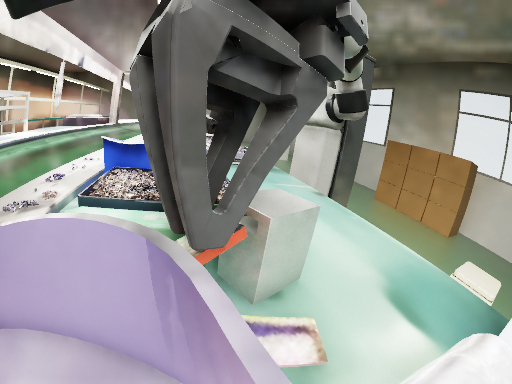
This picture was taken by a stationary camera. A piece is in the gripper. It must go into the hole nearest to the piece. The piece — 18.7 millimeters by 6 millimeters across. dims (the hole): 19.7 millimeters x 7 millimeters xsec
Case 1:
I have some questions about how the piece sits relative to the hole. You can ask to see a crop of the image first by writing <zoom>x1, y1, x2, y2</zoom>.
<zoom>180, 170, 300, 290</zoom>
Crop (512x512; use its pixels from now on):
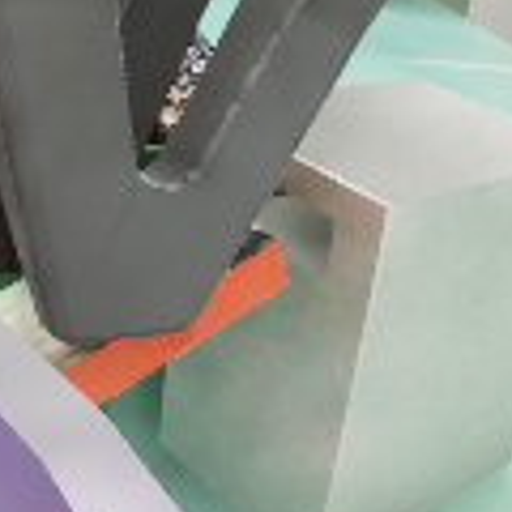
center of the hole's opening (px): (267, 213)
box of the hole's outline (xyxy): [209, 151, 335, 281]
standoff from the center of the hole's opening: 3.4 mm
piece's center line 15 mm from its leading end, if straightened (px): (112, 263)
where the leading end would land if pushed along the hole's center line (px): (254, 231)
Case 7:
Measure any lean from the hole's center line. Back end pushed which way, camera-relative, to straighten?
Toward the camera.
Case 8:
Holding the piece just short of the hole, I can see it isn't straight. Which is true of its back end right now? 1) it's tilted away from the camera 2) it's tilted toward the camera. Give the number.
1
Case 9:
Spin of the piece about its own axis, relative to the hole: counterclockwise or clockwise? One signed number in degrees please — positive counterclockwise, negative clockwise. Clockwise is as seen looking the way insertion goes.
10
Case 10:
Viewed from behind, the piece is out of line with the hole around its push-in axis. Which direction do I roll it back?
Clockwise
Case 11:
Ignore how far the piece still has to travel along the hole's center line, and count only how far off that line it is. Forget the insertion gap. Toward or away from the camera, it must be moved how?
Toward the camera
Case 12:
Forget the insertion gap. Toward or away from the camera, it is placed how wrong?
Too far away from the camera
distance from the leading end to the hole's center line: 3.3 mm
